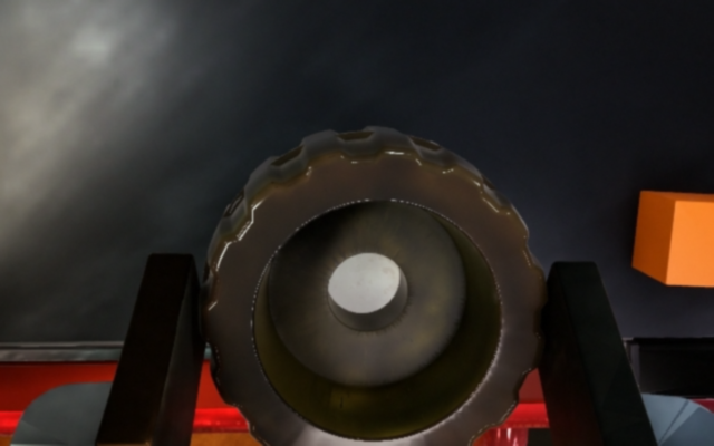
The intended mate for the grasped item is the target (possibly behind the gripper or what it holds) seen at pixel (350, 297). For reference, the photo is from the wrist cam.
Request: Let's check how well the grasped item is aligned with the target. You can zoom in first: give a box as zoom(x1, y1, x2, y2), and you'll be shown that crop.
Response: zoom(150, 16, 580, 446)
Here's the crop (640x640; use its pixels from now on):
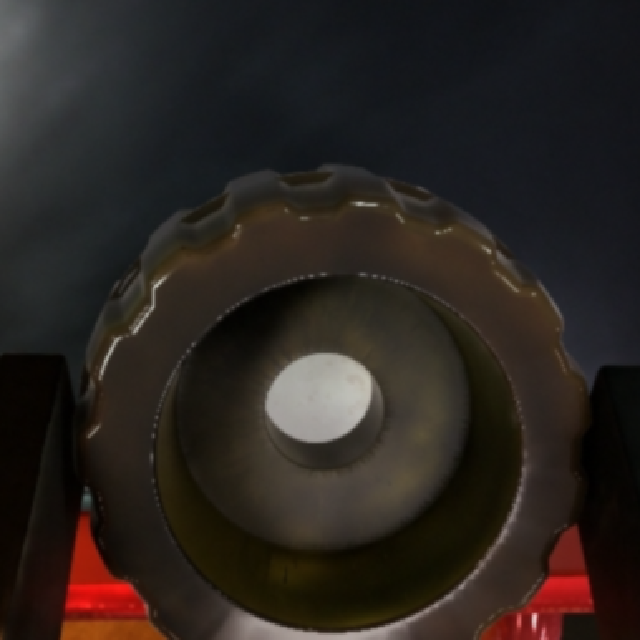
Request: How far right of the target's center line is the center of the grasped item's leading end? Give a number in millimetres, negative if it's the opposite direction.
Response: 3.7
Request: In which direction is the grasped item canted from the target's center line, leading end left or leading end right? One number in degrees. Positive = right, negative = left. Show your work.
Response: Leading end at [316, 387]
30 mm back along its center line: [338, 453]
If it were straight, that would be at [337, 453]
The difference has a component of 1.3 px right
At about 8.96 px/mm, that's 1.3 / 8.96 = 0.1 mm
Its back end leans asin(0.1 / 30) = 0° that way
Answer: 0
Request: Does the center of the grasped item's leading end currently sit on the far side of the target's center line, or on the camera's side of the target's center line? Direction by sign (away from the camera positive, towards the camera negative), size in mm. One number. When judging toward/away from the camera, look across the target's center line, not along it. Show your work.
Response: Leading end at [316, 387], target at [298, 418]
Gap along the axis ≈ 7.9 mm
Pushed straight on, it lands at [312, 374]
Its miss has a component of 39.4 px towards the camera
Scale that way ≈ 6.64 px/mm
Offset = 39.4 / 6.64 = 5.9 mm
Answer: -5.9
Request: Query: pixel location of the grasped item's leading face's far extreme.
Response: [369, 588]
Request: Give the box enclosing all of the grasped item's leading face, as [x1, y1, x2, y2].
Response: [90, 163, 533, 596]
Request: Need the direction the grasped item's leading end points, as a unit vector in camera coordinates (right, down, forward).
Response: [-0.07, -0.17, 0.98]
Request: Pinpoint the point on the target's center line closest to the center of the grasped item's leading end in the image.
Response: [301, 434]
